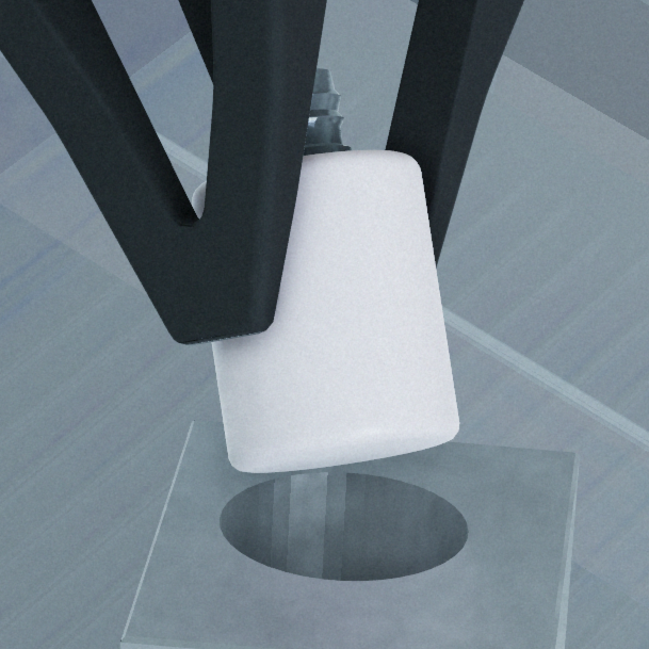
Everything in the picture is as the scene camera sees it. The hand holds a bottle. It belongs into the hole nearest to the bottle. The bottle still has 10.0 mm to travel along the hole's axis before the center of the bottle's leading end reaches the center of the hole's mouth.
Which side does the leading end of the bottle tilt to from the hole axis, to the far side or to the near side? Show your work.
If it were straight, the bottle would be seen about 65° from end-on
It's seen about 95° from end-on
Its back end leans 95 - 65 = 30° to the far side, so its leading end points to the near side
=> near side
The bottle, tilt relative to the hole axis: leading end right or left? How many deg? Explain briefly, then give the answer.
Leading end at [346, 455]
30 mm back along its center line: [312, 230]
If it were straight, that would be at [358, 242]
The difference has a component of 46.9 px left
At about 7.74 px/mm, that's 46.9 / 7.74 = 6.1 mm
Its back end leans asin(6.1 / 30) = 12° that way, so its leading end points right
=> right, 12°
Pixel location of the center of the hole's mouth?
[344, 525]
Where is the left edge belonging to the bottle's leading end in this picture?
[231, 472]
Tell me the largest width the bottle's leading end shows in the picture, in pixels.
230 px
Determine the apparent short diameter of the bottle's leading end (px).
19 px
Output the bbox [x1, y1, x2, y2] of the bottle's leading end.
[232, 435, 460, 475]
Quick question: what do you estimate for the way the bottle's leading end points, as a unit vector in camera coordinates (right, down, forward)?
[0.15, 0.98, -0.11]
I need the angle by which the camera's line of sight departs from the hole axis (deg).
64°
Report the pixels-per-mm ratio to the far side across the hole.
3.3
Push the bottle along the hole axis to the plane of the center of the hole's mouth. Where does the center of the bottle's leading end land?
[342, 524]
